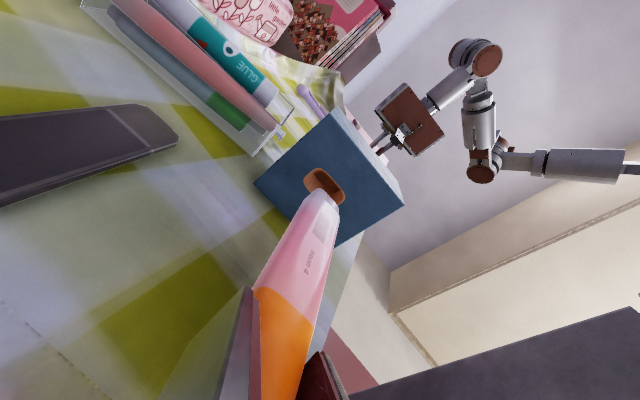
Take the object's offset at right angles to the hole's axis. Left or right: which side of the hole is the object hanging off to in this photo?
right

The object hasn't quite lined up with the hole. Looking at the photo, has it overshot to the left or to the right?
It has overshot to the right.

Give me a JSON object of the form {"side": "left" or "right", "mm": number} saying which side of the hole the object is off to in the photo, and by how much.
{"side": "right", "mm": 3.5}

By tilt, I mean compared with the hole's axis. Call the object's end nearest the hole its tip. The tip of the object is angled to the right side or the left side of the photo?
It is angled to the right side.

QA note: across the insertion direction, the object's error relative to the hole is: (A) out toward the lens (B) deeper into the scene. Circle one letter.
A

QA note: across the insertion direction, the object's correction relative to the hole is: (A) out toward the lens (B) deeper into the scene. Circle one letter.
B

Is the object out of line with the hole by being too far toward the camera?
Yes
